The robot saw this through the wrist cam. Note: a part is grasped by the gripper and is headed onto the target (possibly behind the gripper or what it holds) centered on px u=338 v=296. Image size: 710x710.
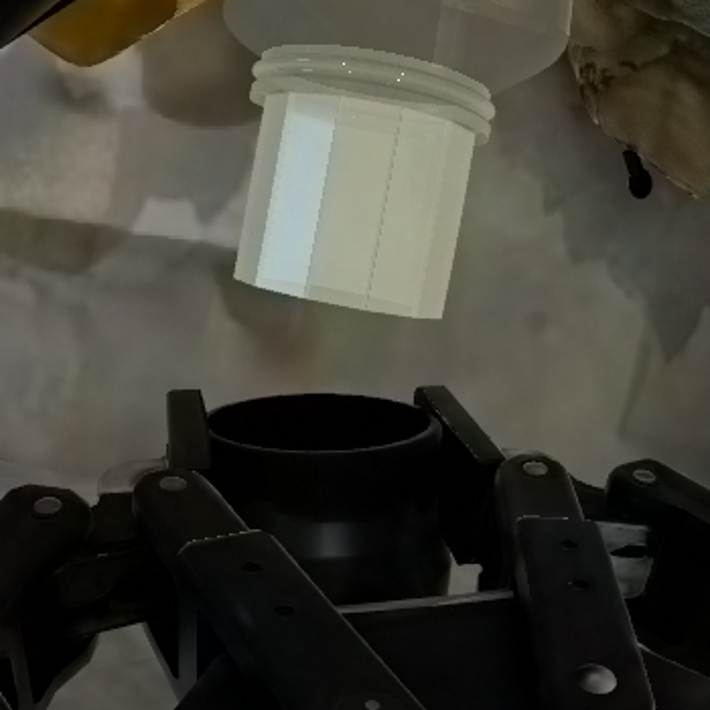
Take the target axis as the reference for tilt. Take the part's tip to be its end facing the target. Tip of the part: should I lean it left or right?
Right.
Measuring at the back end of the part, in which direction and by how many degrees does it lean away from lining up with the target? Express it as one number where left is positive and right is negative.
-11°
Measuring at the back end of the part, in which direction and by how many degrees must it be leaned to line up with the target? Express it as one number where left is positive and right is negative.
+11°
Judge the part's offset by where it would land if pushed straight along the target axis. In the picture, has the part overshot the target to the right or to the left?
It has overshot to the right.
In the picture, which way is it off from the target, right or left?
right
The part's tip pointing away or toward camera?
toward
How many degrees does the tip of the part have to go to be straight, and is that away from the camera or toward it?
2°, away from the camera
